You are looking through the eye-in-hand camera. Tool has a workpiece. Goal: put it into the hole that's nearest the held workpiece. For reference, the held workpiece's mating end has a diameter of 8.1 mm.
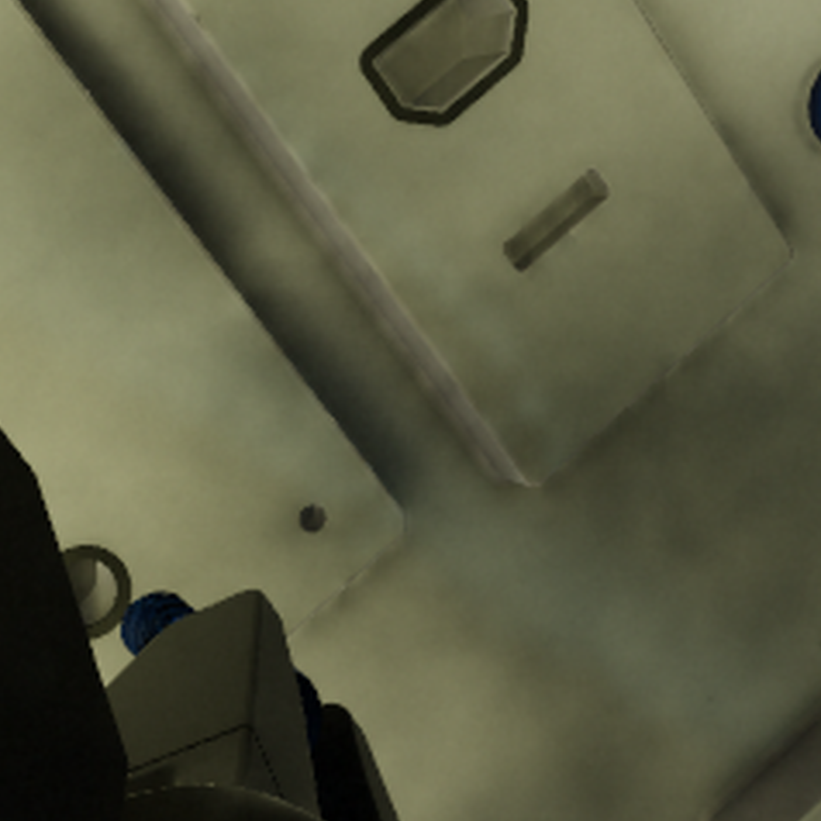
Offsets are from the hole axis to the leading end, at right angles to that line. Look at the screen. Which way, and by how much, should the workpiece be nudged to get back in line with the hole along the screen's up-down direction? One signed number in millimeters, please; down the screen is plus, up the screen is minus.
+3.8 mm

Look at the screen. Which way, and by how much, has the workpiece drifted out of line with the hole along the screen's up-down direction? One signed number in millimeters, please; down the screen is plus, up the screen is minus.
-3.8 mm
